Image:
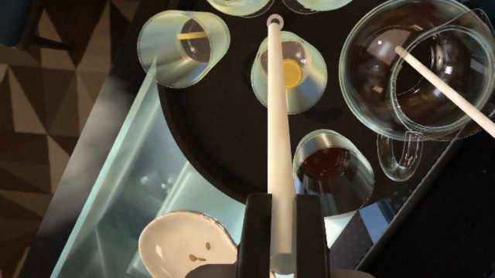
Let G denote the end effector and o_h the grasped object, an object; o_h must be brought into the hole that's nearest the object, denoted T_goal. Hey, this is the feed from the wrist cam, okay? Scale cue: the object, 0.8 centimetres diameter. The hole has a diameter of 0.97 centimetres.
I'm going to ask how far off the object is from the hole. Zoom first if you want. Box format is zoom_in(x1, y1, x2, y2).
zoom_in(240, 0, 340, 100)
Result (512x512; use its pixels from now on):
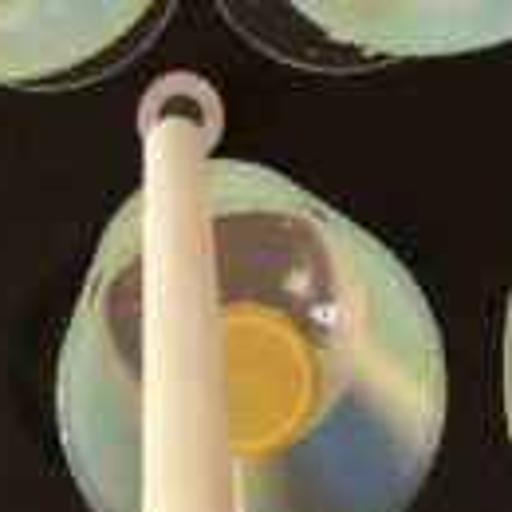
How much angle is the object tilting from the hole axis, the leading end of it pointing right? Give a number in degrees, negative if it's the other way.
-1.1
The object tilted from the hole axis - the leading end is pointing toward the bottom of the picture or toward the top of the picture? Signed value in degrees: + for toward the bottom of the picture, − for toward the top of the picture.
-13.5
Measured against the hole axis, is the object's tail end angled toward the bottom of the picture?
yes
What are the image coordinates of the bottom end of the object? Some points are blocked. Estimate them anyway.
[175, 147]
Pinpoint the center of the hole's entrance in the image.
[180, 118]
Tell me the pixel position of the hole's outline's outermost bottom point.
[180, 144]
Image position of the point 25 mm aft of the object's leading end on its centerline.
[177, 206]
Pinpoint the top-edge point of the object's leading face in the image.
[175, 116]
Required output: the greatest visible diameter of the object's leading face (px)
62 px
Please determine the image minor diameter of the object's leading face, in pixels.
59 px
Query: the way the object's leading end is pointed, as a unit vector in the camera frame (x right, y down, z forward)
[0.04, -0.51, 0.86]
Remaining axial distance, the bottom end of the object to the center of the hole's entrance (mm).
Can't tell exactly from nearly end-on: probably 119 to 164 mm. A look from the side would help.
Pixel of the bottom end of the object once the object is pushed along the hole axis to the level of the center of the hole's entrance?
[176, 116]
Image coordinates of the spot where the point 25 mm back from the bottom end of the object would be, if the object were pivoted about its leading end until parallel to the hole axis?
[174, 156]
